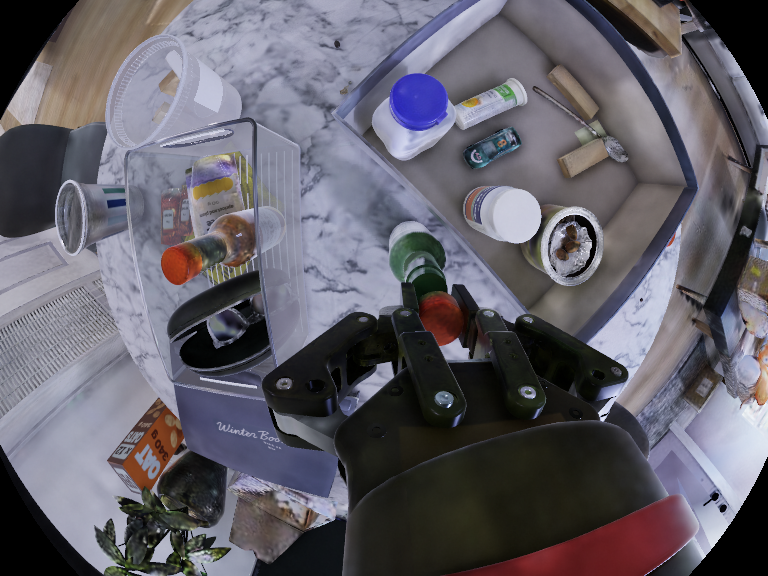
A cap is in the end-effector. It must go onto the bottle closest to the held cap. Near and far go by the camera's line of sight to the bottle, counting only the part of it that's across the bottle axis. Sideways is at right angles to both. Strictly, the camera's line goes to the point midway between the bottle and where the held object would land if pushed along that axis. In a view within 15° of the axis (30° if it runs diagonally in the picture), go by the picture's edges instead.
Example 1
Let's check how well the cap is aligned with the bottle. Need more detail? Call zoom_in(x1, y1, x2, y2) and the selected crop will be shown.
zoom_in(370, 220, 490, 340)
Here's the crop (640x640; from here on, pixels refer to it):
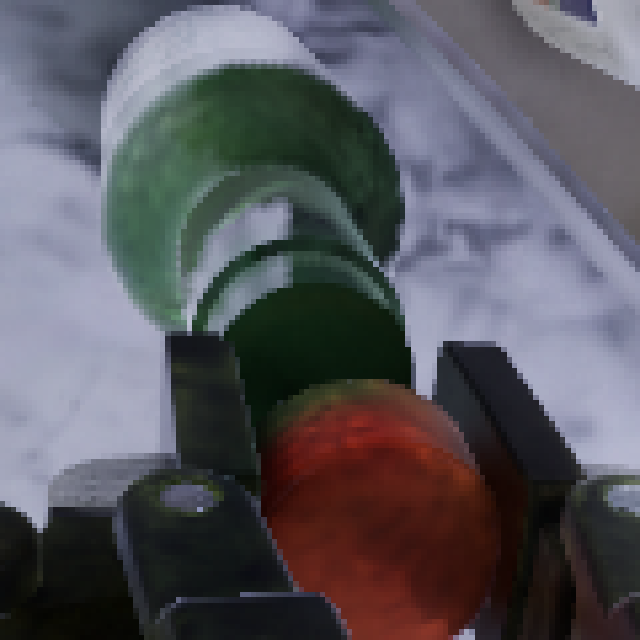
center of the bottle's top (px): [312, 383]
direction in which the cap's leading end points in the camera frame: [-0.01, -0.40, 0.92]
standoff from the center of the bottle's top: 10.8 mm
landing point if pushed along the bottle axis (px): [336, 452]

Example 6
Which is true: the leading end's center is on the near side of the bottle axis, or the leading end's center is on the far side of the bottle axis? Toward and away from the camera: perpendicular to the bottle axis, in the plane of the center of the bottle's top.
far side

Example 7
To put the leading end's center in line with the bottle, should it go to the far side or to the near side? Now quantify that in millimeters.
8.6 mm to the near side

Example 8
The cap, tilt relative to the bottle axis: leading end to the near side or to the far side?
near side

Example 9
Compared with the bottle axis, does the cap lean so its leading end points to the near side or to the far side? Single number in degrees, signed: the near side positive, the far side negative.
+5.1
